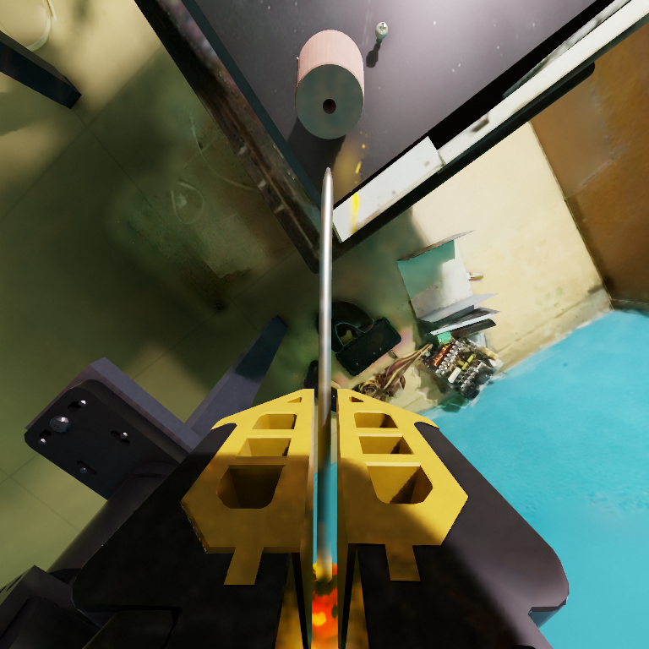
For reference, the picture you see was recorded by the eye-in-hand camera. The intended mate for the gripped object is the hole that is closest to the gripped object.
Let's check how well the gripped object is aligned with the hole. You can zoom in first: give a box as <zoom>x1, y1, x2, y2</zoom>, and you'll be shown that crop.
<zoom>230, 40, 440, 250</zoom>
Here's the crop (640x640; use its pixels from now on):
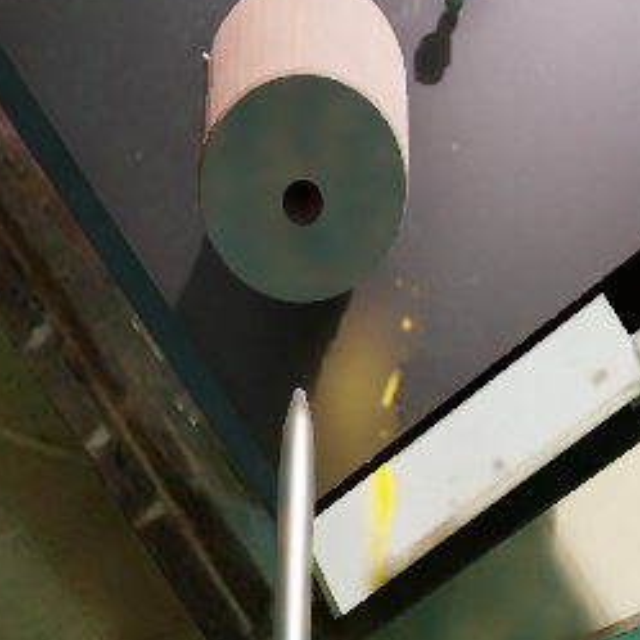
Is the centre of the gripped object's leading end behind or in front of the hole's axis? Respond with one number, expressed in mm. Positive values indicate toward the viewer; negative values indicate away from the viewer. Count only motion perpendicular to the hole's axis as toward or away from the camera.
-0.1
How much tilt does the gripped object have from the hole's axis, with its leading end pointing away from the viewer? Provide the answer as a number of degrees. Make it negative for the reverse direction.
-7
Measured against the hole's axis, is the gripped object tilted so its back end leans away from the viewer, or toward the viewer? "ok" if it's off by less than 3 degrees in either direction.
Away
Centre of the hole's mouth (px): (302, 203)
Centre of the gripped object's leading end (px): (298, 392)
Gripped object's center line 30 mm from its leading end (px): (296, 607)
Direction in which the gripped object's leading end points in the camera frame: [0.01, -1.00, 0.10]
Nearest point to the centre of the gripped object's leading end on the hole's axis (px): (299, 392)
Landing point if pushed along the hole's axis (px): (302, 204)
